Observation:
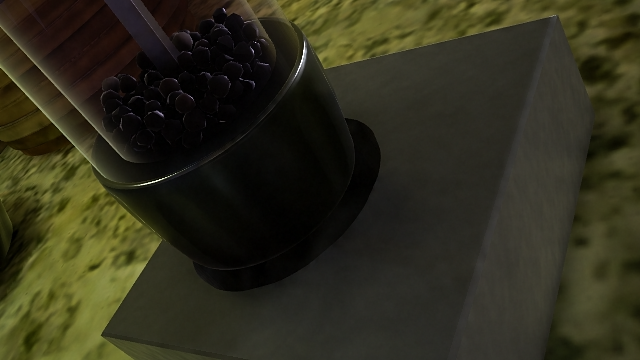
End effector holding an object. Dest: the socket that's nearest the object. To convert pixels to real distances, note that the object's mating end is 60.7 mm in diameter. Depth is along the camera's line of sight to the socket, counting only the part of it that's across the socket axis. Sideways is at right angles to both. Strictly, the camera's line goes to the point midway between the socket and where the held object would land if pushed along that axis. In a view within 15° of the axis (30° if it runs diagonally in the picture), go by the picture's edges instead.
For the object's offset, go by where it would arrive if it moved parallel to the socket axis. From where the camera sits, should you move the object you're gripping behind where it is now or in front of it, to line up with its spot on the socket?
In front
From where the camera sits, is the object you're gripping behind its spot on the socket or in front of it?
Behind
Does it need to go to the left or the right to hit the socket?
right
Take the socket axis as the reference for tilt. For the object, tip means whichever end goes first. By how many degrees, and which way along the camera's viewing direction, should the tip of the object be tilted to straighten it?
4° toward the camera
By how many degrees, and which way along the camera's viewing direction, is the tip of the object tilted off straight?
4° away from the camera
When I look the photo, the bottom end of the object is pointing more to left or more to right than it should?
left
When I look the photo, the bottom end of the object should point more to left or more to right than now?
right
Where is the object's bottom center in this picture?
[267, 191]
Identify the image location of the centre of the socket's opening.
[281, 196]
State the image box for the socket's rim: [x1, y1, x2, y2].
[192, 117, 380, 290]
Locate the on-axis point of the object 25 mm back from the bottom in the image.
[218, 126]
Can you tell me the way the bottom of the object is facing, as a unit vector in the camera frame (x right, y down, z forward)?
[0.44, 0.66, 0.61]
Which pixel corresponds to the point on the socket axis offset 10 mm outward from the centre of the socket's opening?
[260, 172]
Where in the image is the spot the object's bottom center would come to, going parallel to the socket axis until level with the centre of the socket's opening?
[273, 198]
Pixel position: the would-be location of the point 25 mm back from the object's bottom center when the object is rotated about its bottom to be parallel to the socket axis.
[211, 127]
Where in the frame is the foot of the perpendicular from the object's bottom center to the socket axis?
[274, 189]
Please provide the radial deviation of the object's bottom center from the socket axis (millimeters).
2.7
